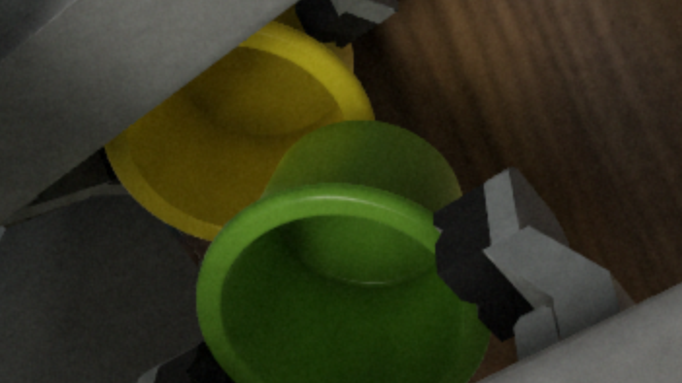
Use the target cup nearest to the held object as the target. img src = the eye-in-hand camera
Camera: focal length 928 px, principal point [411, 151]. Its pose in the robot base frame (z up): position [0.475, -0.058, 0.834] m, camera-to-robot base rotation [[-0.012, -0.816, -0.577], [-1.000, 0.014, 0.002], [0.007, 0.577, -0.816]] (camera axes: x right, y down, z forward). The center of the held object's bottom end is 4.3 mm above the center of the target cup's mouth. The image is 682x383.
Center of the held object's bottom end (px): [366, 205]
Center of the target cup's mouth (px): [239, 145]
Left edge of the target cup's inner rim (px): [125, 128]
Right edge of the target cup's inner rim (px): [349, 161]
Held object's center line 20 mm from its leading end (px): [354, 262]
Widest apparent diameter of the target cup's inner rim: 226 px
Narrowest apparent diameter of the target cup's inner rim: 180 px
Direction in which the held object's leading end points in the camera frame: [0.07, -0.47, 0.88]
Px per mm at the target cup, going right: 5.1
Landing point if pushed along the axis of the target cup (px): [366, 192]
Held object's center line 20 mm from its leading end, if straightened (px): [362, 272]

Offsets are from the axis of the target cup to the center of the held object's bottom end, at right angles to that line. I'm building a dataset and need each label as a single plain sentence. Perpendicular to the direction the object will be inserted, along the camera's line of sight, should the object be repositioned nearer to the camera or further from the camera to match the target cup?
It should be repositioned nearer to the camera.

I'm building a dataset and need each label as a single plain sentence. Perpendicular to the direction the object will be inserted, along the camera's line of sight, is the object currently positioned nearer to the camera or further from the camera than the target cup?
It is positioned further from the camera.

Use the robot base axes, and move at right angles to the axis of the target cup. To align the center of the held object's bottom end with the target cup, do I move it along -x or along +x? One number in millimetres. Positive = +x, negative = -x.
12.5

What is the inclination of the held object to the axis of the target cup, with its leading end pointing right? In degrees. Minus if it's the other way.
5

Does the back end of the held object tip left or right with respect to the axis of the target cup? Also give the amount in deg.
5° left

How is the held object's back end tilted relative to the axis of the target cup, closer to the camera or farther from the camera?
Closer

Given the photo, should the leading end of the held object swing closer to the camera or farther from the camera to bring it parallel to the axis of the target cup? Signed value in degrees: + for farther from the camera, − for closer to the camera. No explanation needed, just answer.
-6

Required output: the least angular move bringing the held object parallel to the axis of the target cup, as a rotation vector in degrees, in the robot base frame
[4, -7, 0]

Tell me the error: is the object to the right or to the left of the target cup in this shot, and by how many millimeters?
To the right, 27.0 millimeters

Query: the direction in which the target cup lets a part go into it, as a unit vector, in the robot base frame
[0.00, 0.00, -1.00]
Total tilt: 8°
